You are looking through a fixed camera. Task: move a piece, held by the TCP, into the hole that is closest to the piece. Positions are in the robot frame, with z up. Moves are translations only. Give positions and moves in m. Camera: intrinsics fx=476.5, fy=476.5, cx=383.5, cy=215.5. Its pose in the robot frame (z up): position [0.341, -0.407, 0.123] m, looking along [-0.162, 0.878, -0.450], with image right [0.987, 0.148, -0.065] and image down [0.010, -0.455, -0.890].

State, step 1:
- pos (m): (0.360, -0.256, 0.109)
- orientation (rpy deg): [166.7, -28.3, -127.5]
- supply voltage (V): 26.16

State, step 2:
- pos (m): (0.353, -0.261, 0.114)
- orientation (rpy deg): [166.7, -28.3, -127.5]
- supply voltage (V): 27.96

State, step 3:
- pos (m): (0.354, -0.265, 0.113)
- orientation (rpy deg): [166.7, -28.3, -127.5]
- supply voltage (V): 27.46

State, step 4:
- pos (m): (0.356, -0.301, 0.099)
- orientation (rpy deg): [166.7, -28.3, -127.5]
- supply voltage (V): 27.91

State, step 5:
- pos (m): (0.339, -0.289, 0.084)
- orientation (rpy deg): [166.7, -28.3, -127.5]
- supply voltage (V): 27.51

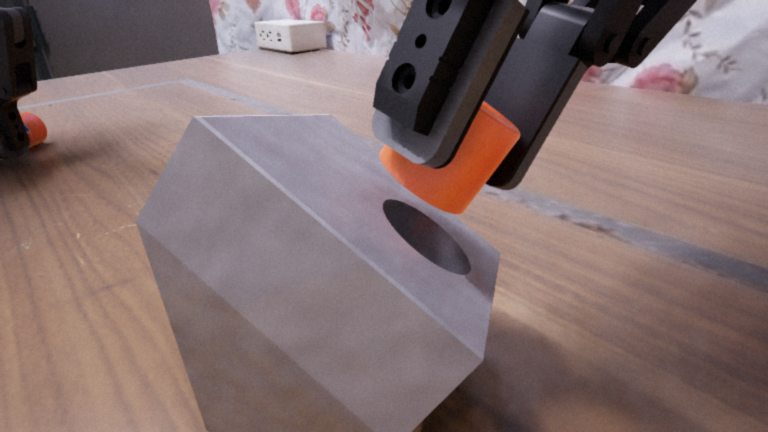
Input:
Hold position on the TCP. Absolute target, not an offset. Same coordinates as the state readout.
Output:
(0.339, -0.289, 0.084)
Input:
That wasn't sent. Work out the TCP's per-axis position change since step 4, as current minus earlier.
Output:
(-0.017, 0.012, -0.015)
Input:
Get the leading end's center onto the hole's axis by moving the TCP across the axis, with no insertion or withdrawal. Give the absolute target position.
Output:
(0.346, -0.297, 0.080)
